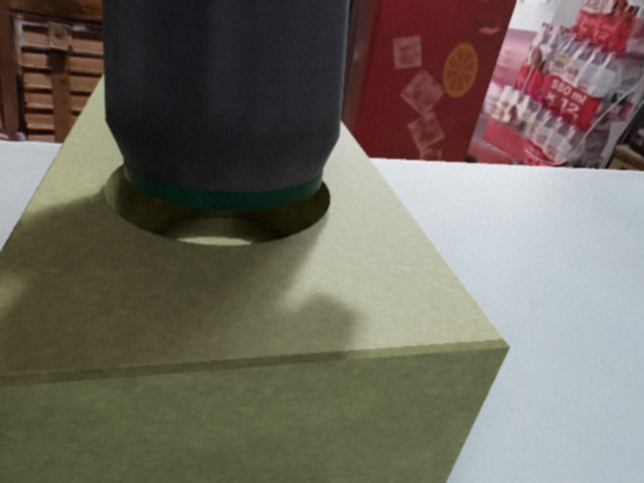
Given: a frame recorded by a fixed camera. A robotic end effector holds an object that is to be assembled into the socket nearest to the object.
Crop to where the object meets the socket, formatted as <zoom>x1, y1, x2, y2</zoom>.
<zoom>0, 0, 390, 390</zoom>
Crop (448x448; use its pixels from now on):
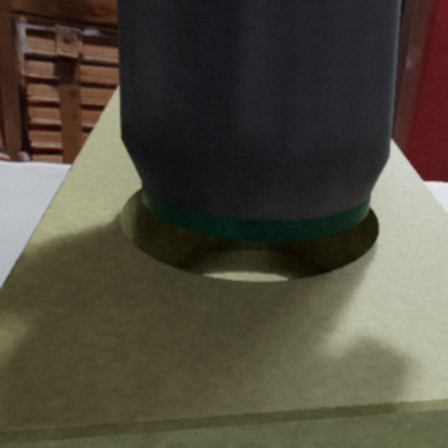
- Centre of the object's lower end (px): (260, 195)
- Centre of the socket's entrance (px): (256, 212)
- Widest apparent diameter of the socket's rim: 258 px
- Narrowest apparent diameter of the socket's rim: 115 px
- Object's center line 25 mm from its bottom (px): (264, 21)
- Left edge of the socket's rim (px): (123, 206)
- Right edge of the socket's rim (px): (377, 218)
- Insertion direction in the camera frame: [-0.13, 0.84, 0.53]
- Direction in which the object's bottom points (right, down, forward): [-0.12, 0.88, 0.46]
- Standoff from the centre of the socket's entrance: 2.9 mm
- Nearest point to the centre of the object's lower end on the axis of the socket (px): (256, 196)
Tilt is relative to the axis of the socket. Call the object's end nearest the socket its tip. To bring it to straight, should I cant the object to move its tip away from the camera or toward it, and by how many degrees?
Tip away from the camera, 4°
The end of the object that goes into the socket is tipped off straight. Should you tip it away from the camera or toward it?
away
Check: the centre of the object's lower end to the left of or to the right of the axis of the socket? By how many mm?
Right, 0.6 mm
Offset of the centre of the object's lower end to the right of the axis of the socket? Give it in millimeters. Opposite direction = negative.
0.6
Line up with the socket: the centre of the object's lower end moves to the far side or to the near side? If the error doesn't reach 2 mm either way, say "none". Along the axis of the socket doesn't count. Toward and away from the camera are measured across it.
none
